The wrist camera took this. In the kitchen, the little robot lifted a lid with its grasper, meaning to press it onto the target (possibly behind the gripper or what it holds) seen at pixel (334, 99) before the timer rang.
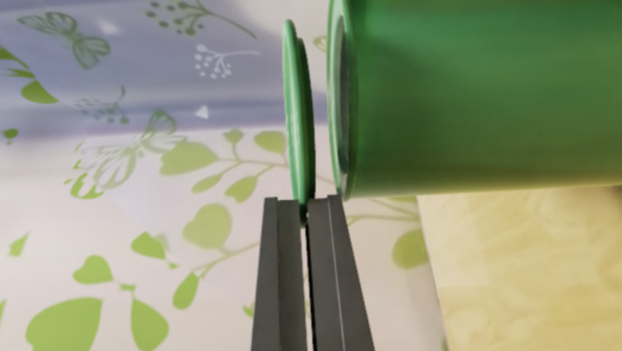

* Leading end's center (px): (304, 128)
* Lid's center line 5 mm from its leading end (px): (293, 129)
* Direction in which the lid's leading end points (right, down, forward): [0.99, -0.08, 0.08]
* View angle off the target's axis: 84°
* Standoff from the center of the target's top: 16.1 mm
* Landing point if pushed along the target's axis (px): (340, 126)
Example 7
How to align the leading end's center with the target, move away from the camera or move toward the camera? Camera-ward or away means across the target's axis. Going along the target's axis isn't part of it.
Away
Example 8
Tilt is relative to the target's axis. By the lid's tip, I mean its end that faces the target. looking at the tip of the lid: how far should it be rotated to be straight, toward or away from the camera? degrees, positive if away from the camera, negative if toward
-5°
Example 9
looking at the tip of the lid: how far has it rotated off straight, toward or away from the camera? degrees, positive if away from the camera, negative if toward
+5°
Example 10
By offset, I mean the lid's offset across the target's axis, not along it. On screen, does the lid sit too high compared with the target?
No
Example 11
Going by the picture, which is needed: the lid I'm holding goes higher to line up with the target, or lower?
higher
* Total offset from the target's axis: 24.8 mm
